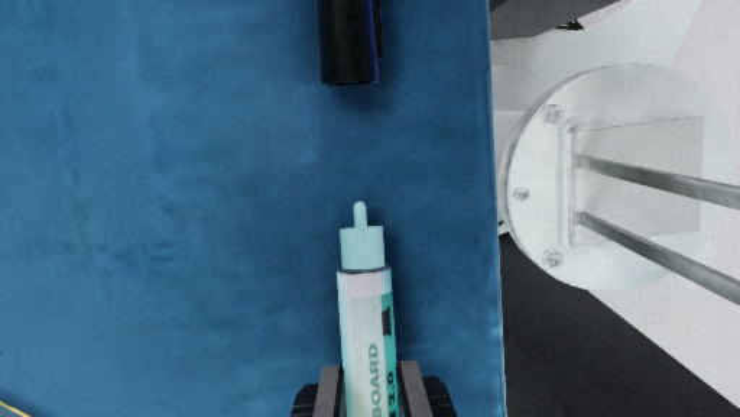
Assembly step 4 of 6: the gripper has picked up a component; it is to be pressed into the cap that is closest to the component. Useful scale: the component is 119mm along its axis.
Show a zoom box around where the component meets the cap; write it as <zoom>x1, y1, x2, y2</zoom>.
<zoom>190, 0, 550, 360</zoom>
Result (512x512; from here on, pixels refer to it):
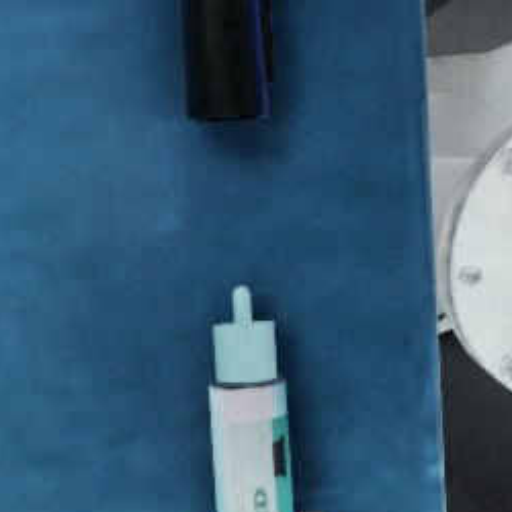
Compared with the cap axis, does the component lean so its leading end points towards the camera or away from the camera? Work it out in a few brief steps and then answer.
If it were straight, the component would be seen about 101° from end-on
It's seen about 90° from end-on
Its back end leans 101 - 90 = 11° towards the camera, so its leading end points away from the camera
=> away
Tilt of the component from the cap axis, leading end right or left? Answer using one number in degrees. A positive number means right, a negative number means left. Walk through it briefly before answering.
Leading end at (241, 285)
30 mm back along its center line: (250, 429)
If it were straight, that would be at (250, 420)
The difference has a component of 1.2 px left
At about 4.69 px/mm, that's 1.2 / 4.69 = 0.3 mm
Its back end leans asin(0.3 / 30) = 1° that way, so its leading end points right
=> +1
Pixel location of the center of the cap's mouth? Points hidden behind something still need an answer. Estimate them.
(227, 118)
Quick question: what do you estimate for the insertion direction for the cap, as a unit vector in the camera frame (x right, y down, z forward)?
[-0.07, -0.97, -0.22]
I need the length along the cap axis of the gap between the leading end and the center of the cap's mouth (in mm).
33.5
